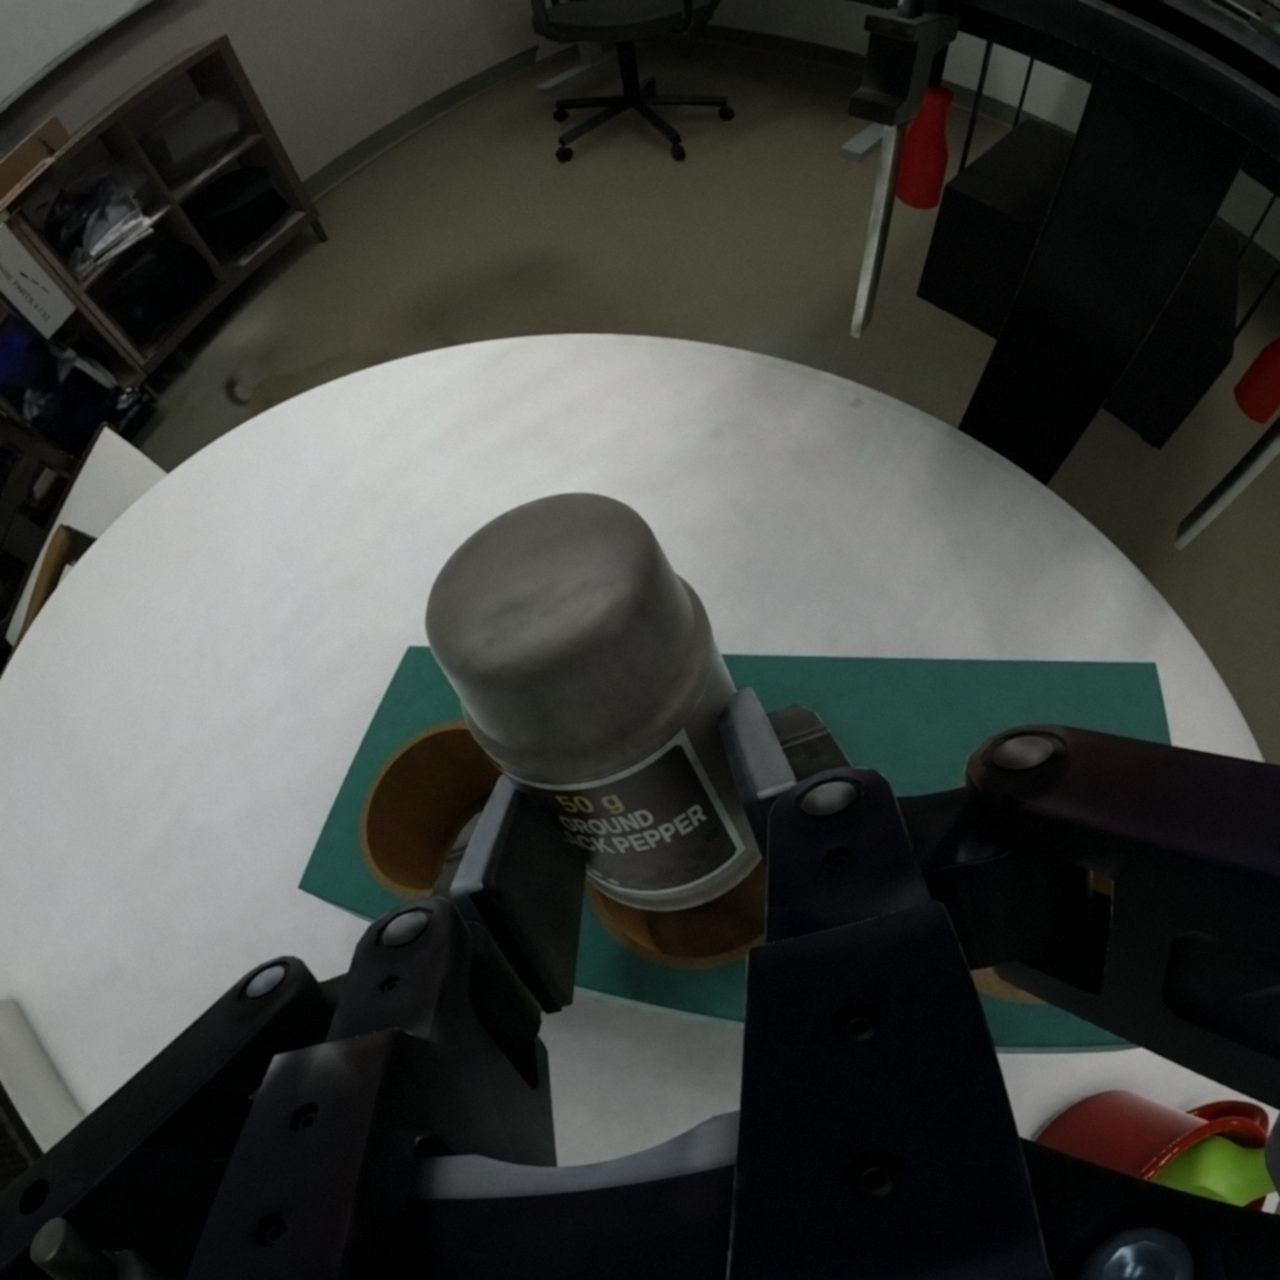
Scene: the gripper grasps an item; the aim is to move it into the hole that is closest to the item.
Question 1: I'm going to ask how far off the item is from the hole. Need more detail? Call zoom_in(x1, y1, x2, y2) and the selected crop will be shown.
zoom_in(260, 450, 930, 1120)
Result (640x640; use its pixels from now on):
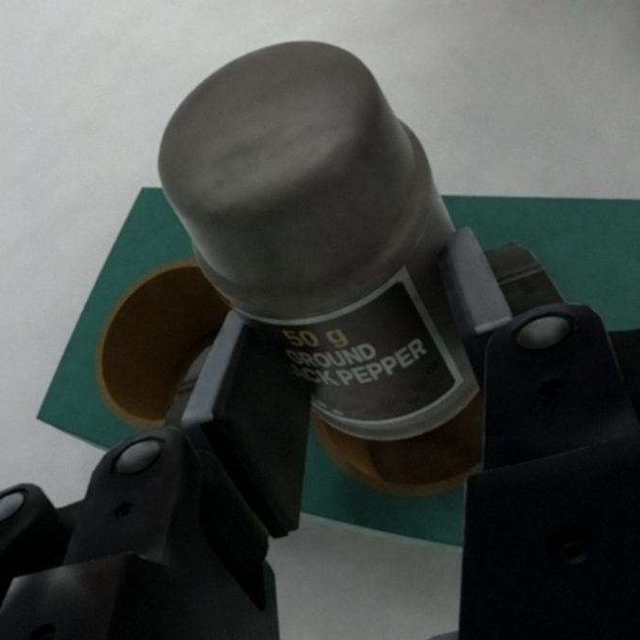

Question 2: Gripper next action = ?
Swing the item's back end 2° toward the bottom of the picture, pivoting on its leading end. Shift the item 3.5 mm toward the bottom of the picture. Then push it straight in.

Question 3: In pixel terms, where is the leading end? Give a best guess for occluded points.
(393, 342)

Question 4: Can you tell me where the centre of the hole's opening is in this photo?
(418, 382)

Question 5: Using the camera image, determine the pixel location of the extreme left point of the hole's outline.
(319, 392)

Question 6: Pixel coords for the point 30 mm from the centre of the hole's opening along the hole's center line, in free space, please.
(382, 330)

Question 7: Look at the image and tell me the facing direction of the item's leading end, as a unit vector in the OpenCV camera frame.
[0.29, 0.63, 0.72]

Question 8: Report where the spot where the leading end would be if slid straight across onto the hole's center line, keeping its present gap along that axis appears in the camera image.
(400, 356)

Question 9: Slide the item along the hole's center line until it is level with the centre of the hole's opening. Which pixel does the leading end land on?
(411, 369)

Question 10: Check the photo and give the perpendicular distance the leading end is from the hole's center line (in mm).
3.8
